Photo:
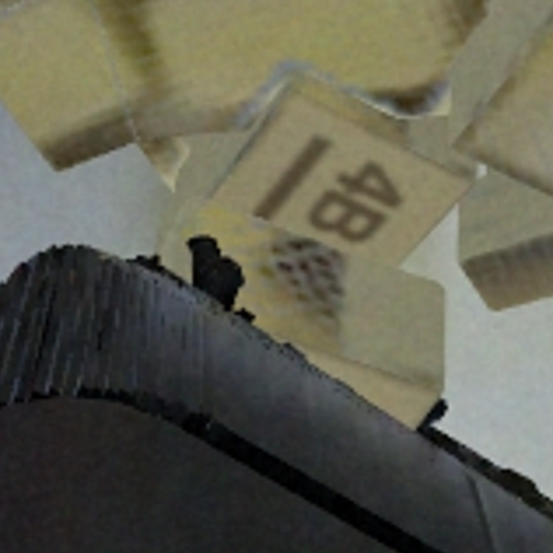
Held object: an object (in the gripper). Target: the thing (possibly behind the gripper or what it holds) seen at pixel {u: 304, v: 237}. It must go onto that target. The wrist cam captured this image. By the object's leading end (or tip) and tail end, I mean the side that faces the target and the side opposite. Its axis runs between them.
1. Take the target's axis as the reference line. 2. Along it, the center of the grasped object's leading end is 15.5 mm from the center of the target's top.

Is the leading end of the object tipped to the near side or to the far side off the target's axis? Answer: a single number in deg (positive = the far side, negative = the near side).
0

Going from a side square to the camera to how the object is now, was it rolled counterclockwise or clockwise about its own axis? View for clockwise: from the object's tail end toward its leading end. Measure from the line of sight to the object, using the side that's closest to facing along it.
clockwise

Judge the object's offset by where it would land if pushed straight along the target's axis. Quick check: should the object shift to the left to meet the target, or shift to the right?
It should shift to the right.

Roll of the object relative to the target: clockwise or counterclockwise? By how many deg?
7° counterclockwise

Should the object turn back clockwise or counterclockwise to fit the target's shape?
clockwise

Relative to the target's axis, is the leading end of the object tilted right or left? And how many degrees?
1° left

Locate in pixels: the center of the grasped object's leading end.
(242, 363)

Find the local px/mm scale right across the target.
11.4

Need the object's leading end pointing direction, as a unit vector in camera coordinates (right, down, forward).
[0.13, -0.70, 0.71]

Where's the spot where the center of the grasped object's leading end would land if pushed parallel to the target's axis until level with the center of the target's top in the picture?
(262, 230)

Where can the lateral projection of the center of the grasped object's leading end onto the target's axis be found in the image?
(287, 370)
